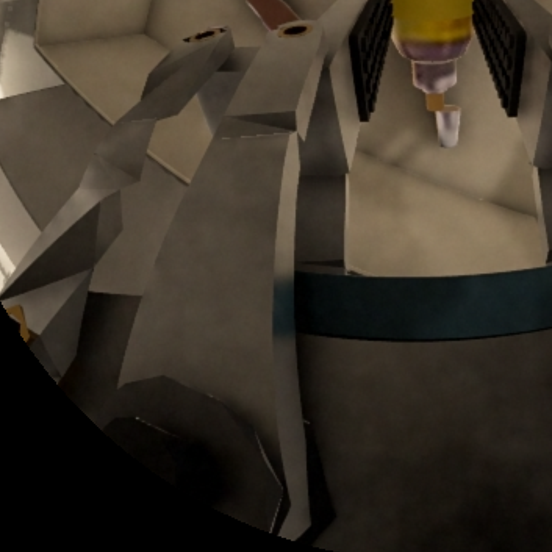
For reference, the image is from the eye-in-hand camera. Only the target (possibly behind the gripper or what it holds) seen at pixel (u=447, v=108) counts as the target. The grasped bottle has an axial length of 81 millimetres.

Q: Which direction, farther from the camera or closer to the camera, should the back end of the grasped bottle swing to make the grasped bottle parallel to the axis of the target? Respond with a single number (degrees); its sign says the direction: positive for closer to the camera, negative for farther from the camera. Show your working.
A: If it were straight, the grasped bottle would be seen about 73° from end-on
It's seen about 63° from end-on
Its back end leans 73 - 63 = 10° closer to the camera, so its leading end points farther from the camera
Answer: -10
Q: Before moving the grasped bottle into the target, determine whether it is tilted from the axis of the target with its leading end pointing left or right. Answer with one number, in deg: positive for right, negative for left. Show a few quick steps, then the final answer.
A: Leading end at x=435, y=107
30 mm back along its center line: x=433, y=38
If it were straight, that would be at x=434, y=35
The difference has a component of 0.8 px left
At about 2.52 px/mm, that's 0.8 / 2.52 = 0.3 mm
Its back end leans asin(0.3 / 30) = 1° that way, so its leading end points right
Answer: 1
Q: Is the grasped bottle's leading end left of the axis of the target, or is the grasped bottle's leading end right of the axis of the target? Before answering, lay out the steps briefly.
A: Leading end at x=435, y=107, target at x=447, y=108
Gap along the axis ≈ 0.8 mm
Pushed straight in, it lands at x=435, y=109
Its miss has a component of 12.2 px left
Scale that way ≈ 2.38 px/mm
Offset = 12.2 / 2.38 = 5.1 mm
Answer: left
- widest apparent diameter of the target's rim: 21 px
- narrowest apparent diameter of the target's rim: 6 px
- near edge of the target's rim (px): x=448, y=112
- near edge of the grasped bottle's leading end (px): x=435, y=111
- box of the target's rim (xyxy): [437, 105, 458, 112]
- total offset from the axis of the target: 5.1 mm
